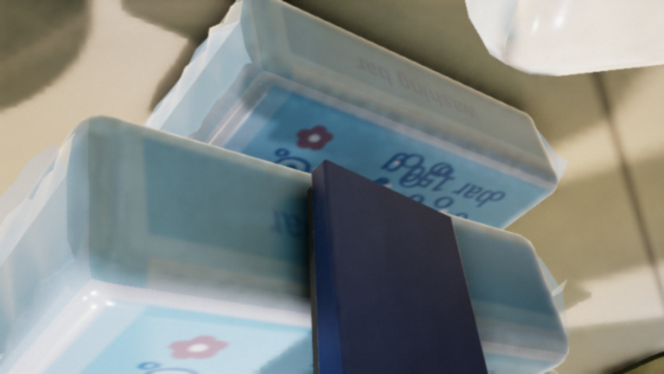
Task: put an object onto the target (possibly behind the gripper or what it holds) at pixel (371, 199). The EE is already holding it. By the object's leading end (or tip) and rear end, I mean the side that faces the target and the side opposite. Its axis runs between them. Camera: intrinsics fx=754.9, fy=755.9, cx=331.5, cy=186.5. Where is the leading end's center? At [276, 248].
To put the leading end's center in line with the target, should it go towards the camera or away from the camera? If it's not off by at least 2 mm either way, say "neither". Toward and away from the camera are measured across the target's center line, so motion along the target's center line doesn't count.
Away
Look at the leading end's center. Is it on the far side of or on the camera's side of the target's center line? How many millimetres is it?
32.8 mm to the camera's side
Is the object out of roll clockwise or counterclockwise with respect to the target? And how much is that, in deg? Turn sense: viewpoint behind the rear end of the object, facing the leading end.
1° clockwise
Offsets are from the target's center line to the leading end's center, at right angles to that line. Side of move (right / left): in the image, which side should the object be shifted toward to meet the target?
Right
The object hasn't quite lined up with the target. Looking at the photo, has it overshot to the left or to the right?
It has overshot to the left.
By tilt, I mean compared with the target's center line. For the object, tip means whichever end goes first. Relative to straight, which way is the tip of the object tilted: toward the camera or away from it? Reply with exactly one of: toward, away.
toward
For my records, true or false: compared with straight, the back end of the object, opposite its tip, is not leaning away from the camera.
False
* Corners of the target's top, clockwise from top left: [263, 74], [561, 190], [441, 279], [154, 208]
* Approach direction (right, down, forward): [-0.17, -0.79, 0.59]
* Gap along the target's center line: 29.4 mm
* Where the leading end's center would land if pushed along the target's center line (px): [259, 133]
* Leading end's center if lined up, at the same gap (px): [397, 303]
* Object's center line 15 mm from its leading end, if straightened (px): [287, 319]
